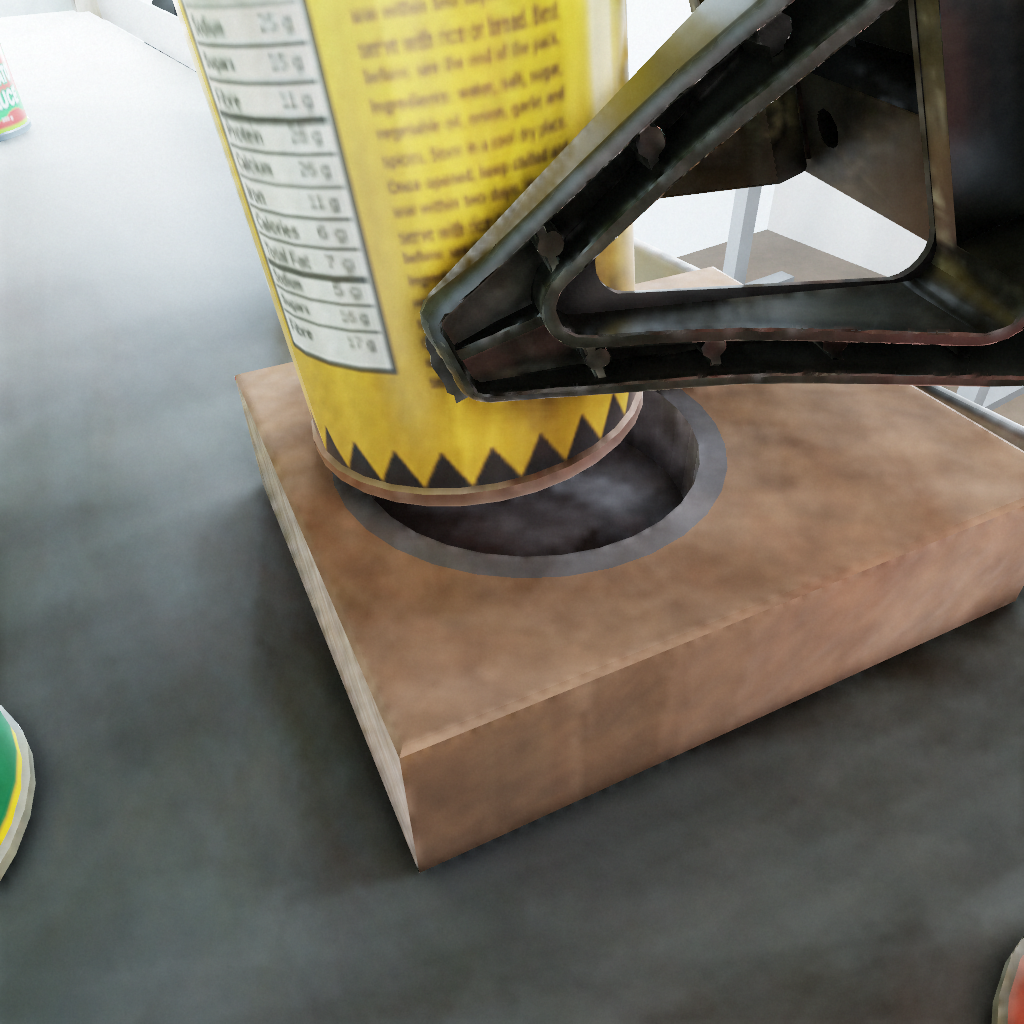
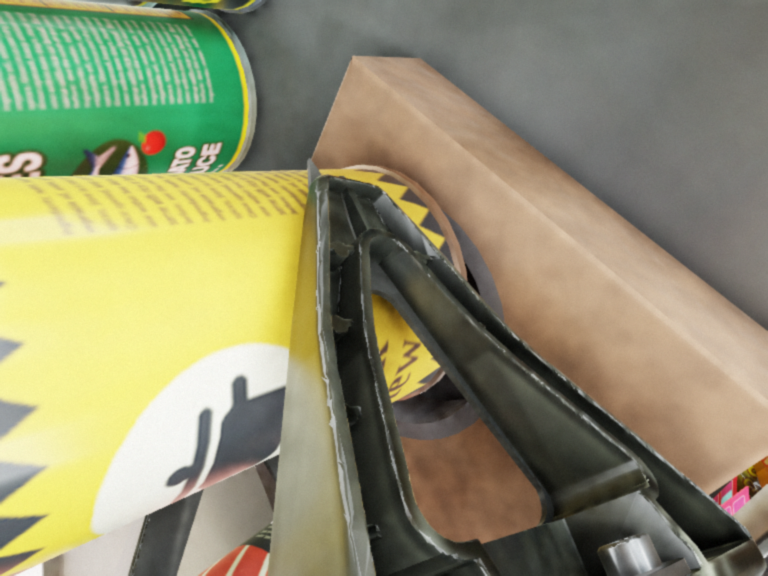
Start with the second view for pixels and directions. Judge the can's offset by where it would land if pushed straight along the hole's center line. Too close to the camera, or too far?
Too close.
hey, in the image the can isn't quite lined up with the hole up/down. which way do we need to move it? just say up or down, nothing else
down
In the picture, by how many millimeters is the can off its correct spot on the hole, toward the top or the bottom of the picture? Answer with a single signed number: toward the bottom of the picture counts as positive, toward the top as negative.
-8.3 mm
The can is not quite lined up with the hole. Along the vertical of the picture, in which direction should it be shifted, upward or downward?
Downward
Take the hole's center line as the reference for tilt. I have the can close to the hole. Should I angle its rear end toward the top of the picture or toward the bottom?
Bottom
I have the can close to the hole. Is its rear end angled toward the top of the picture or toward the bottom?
Top
